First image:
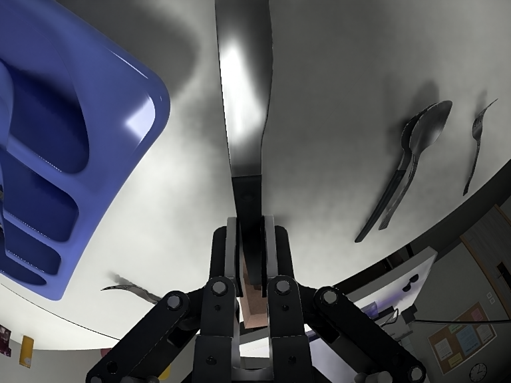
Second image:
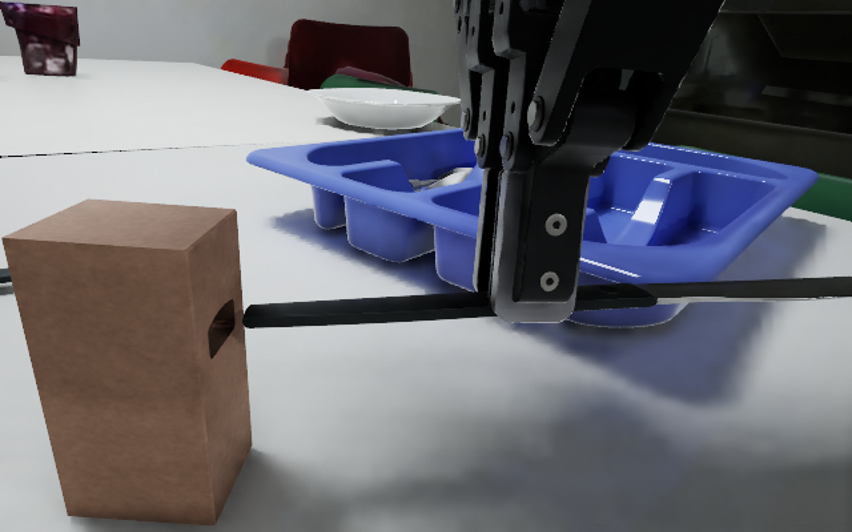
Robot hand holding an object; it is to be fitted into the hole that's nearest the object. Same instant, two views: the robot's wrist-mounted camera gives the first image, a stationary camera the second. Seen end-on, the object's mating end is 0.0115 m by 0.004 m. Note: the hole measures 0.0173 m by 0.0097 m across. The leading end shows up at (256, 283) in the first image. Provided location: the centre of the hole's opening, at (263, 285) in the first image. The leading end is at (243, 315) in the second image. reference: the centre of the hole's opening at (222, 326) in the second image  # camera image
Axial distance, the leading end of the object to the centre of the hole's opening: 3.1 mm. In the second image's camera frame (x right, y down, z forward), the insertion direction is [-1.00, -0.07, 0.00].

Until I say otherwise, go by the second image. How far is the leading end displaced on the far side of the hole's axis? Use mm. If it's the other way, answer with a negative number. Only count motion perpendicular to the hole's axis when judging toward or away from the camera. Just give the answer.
+6.1
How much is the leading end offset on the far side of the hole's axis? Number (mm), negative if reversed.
+6.1
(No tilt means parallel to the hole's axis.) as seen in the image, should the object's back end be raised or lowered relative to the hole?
it should be lowered.
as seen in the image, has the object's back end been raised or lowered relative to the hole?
it's been raised.
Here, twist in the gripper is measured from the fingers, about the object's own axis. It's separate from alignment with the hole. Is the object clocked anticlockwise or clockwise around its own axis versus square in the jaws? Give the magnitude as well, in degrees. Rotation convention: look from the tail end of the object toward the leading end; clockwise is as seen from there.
2.3° anticlockwise
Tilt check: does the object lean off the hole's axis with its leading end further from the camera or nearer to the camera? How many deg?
8.7° nearer
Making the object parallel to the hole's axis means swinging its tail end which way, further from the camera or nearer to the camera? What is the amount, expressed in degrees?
8.7° nearer
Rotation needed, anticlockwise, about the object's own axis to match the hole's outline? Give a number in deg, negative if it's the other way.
+6.4
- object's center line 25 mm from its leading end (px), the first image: (255, 270)
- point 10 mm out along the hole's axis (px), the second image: (262, 328)
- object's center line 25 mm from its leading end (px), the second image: (341, 310)
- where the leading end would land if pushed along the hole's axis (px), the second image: (231, 315)
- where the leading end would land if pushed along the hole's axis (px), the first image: (255, 285)
